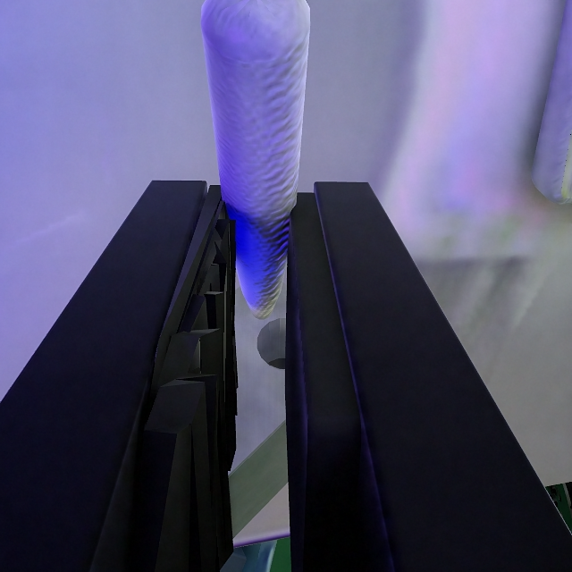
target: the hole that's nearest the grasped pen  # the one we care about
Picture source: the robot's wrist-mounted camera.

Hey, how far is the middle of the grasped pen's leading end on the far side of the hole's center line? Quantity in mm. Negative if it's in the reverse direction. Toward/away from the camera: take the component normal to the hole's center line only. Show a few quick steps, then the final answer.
Leading end at (261, 311), hole at (285, 343)
Gap along the axis ≈ 3.8 mm
Pushed straight in, it lands at (262, 322)
Its miss has a component of 20.9 px farther from the camera
Scale that way ≈ 5.59 px/mm
Offset = 20.9 / 5.59 = 3.7 mm
Final answer: 3.7
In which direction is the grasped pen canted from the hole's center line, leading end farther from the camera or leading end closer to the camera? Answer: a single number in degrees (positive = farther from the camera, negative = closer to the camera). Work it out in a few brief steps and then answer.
Leading end at (261, 311)
50 mm back along its center line: (259, 110)
If it were straight, that would be at (253, 58)
The difference has a component of 49.1 px closer to the camera
At about 7.81 px/mm, that's 49.1 / 7.81 = 6.3 mm
Its tail end leans asin(6.3 / 50) = 7° that way, so its leading end points farther from the camera
Final answer: 7
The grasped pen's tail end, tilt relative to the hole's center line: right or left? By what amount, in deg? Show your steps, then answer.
Leading end at (261, 311)
50 mm back along its center line: (259, 110)
If it were straight, that would be at (253, 58)
The difference has a component of 6.4 px right
At about 10.96 px/mm, that's 6.4 / 10.96 = 0.6 mm
Its tail end leans asin(0.6 / 50) = 1° that way, so its leading end points left
Final answer: right, 1°
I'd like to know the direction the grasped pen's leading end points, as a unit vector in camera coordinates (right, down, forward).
[-0.03, 0.39, 0.92]
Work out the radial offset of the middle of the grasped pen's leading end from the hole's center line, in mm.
5.3 mm
